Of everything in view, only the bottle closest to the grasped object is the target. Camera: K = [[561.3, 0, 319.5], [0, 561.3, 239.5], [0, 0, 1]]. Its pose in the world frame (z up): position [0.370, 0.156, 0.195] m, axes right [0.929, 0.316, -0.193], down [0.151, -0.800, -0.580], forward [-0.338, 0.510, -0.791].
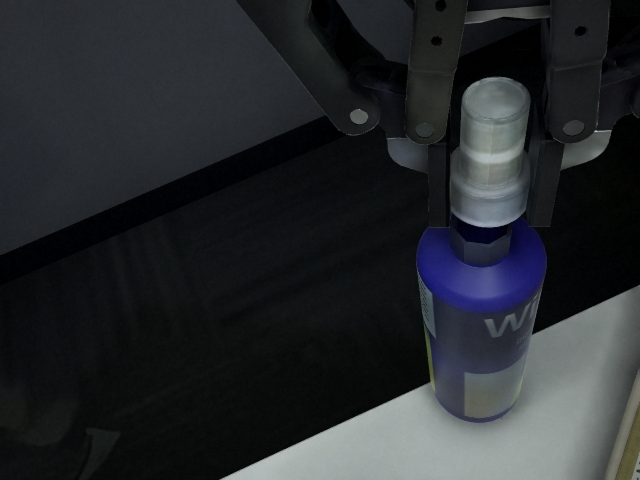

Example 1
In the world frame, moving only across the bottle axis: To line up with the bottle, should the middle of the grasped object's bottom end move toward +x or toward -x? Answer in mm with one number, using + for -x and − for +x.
0.9
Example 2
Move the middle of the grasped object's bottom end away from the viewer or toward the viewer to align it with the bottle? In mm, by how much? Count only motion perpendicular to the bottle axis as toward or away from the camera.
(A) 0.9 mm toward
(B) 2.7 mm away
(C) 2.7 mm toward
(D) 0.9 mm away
C
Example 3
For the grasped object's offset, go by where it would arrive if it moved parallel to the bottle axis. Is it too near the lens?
No
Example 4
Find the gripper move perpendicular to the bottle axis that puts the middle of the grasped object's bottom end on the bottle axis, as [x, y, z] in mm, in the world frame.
[-0.9, -2.8, 0.0]
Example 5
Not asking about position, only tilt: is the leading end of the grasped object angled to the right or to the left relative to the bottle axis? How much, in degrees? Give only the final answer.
1 degree left
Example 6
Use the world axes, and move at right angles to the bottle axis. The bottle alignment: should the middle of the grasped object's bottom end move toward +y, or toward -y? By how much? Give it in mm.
2.8 mm -y
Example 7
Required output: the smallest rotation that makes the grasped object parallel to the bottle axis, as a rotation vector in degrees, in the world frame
[-2, -1, 0]
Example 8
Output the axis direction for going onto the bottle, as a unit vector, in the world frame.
[0.00, 0.00, -1.00]
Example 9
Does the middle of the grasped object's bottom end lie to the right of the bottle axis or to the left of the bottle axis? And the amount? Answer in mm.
1.2 mm right
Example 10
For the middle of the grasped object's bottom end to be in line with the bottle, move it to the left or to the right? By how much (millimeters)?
1.2 mm left
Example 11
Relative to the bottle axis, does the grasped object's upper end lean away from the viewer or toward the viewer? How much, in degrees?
2 degrees toward
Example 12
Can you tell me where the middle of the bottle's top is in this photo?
(481, 222)
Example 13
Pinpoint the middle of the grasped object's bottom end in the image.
(486, 194)
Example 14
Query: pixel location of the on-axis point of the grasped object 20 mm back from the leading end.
(490, 156)
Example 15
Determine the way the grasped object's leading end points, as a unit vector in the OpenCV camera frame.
[0.18, 0.55, 0.81]
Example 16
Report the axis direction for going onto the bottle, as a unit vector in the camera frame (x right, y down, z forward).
[0.19, 0.58, 0.79]
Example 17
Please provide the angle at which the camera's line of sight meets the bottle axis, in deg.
37
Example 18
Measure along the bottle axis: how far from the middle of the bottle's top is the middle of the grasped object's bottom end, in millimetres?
12.7 mm
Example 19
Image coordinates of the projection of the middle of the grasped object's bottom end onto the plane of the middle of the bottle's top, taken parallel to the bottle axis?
(485, 216)
